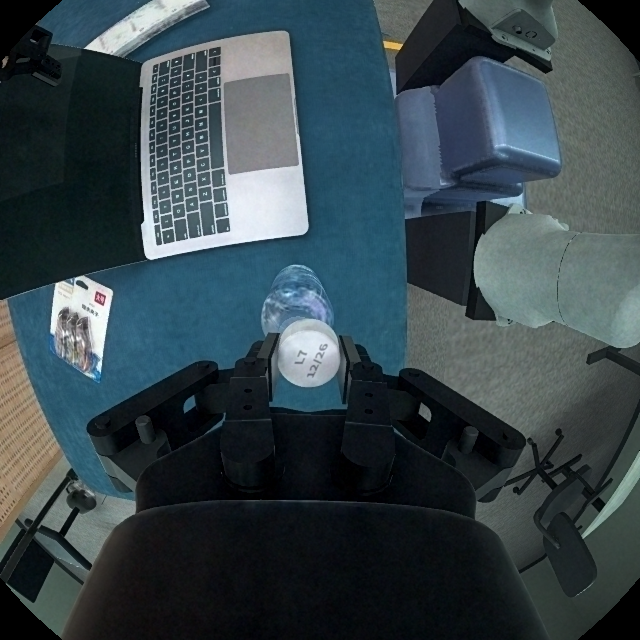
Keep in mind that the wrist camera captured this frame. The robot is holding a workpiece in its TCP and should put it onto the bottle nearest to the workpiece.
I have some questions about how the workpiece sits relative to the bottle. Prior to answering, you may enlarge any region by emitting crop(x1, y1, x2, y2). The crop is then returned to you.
crop(230, 280, 360, 410)
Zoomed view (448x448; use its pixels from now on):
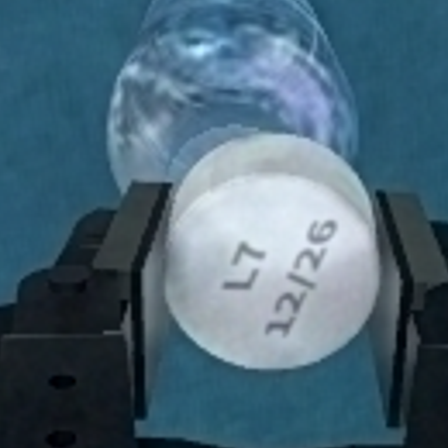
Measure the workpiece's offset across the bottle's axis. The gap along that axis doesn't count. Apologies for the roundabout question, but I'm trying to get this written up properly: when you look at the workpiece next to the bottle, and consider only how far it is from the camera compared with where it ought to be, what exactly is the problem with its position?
It's too close to the camera
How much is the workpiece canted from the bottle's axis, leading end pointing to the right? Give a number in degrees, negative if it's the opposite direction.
3
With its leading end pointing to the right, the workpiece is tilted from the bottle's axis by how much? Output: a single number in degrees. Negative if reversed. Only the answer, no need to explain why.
3
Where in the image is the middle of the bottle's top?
(233, 191)
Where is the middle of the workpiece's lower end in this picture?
(272, 228)
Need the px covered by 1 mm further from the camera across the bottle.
5.0
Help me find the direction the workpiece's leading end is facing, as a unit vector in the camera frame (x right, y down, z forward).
[-0.03, -0.31, 0.95]
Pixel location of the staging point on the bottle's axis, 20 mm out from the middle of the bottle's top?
(235, 230)
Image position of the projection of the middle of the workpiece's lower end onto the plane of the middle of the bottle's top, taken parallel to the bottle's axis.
(263, 168)
